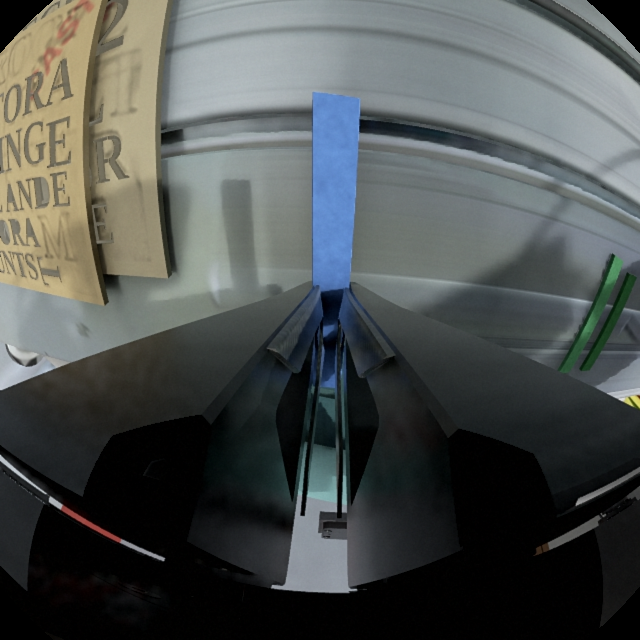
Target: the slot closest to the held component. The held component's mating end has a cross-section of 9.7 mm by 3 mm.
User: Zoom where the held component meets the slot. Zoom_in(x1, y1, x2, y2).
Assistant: zoom_in(260, 280, 400, 420)
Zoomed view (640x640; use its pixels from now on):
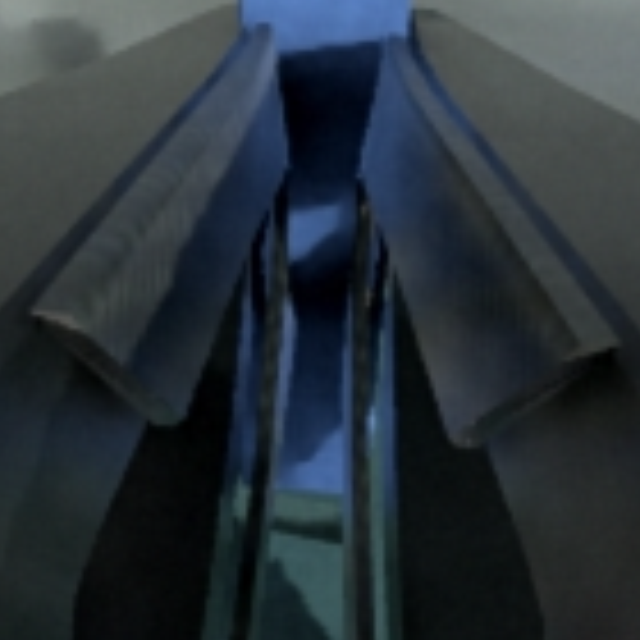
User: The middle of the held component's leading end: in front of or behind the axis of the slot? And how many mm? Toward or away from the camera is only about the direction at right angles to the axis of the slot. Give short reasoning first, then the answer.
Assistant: Leading end at [304, 477], slot at [296, 517]
Gap along the axis ≈ 2.0 mm
Pushed straight in, it lands at [303, 495]
Its miss has a component of 21.8 px away from the viewer
Scale that way ≈ 9.61 px/mm
Offset = 21.8 / 9.61 = 2.3 mm
So: behind, 2.3 mm
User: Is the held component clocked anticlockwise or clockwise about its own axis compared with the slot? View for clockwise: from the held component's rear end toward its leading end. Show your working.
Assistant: Across its leading end, its midline runs from [243, 474] to [366, 480]
Matched to the slot, that would run from [245, 466] to [365, 488]
So it's rolled about 11° anticlockwise
So: anticlockwise
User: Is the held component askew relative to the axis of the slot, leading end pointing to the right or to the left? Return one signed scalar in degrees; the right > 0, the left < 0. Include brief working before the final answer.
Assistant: Leading end at [304, 477]
30 mm back along its center line: [322, 149]
If it were straight, that would be at [327, 145]
The difference has a component of 5.1 px to the left
At about 16.11 px/mm, that's 5.1 / 16.11 = 0.3 mm
Its rear end leans asin(0.3 / 30) = 1° that way, so its leading end points to the right
So: 1
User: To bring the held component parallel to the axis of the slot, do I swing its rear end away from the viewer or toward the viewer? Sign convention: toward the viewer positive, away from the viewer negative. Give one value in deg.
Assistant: -1
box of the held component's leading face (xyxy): [242, 460, 366, 495]
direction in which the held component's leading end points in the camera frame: [-0.02, 0.82, 0.57]
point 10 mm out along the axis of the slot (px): [302, 424]
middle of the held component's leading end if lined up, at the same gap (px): [297, 499]
